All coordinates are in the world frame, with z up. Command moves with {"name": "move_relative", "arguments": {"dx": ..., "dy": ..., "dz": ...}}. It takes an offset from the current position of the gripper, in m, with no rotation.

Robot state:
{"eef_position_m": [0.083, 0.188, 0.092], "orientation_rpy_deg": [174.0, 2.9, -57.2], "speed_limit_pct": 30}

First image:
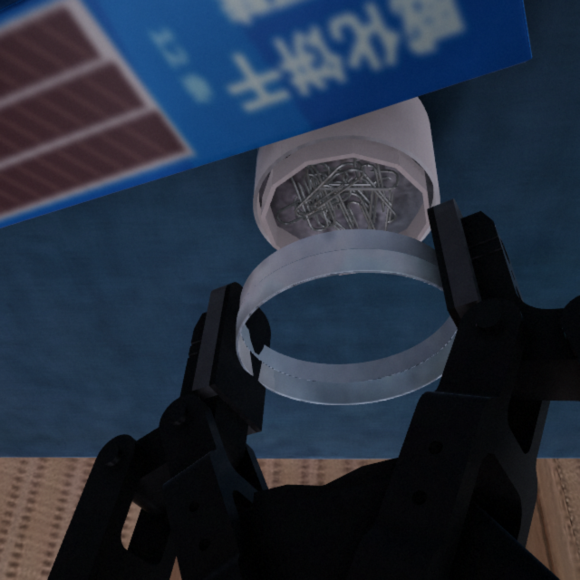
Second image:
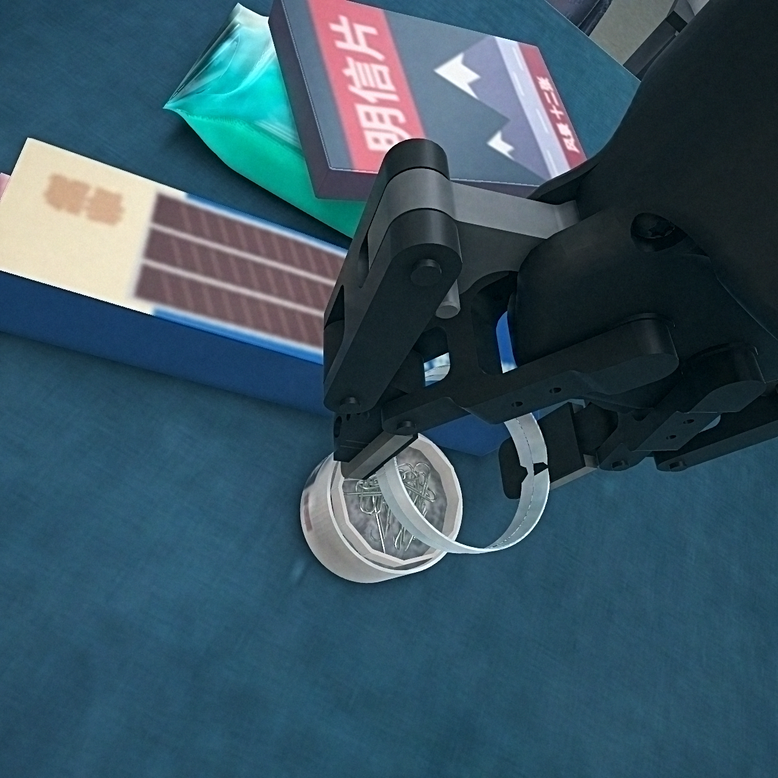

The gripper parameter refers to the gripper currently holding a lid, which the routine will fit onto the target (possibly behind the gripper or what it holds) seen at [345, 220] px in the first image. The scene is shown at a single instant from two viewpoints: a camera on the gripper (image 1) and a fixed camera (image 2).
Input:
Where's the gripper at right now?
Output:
[0.083, 0.188, 0.092]

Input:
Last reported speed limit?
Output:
30%

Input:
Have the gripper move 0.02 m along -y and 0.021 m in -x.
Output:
{"name": "move_relative", "arguments": {"dx": -0.021, "dy": -0.020, "dz": 0.000}}

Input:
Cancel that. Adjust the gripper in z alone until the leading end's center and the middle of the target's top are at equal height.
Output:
{"name": "move_relative", "arguments": {"dx": 0.000, "dy": 0.000, "dz": -0.034}}
